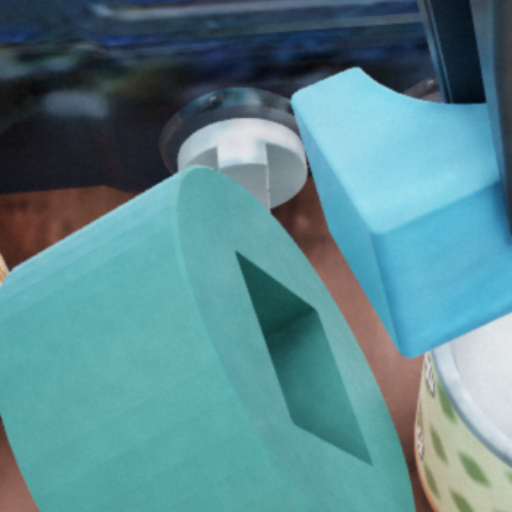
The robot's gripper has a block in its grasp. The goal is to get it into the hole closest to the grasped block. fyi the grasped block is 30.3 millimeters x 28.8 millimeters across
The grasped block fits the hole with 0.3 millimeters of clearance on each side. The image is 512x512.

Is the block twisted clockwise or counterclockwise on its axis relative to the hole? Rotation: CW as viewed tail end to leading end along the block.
clockwise

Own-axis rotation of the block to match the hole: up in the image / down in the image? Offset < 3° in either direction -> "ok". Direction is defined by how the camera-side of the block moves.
down

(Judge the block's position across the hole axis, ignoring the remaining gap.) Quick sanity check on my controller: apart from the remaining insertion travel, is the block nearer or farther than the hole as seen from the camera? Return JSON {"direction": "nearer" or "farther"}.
{"direction": "nearer"}

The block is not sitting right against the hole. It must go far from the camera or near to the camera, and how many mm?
Far from the camera, by 19 mm.

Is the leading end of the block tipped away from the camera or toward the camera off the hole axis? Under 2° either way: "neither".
toward

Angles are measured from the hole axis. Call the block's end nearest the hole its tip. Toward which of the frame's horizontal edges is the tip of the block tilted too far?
Toward the top edge

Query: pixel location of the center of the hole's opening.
(306, 361)

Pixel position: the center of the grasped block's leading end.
(345, 230)

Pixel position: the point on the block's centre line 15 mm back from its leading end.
(441, 187)

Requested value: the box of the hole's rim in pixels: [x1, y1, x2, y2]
[234, 249, 374, 467]

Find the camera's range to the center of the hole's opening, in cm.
19.9 cm

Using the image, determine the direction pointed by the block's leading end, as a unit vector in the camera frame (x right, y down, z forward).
[-0.90, 0.41, -0.15]

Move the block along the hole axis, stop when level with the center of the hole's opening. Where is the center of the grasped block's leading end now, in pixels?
(227, 295)
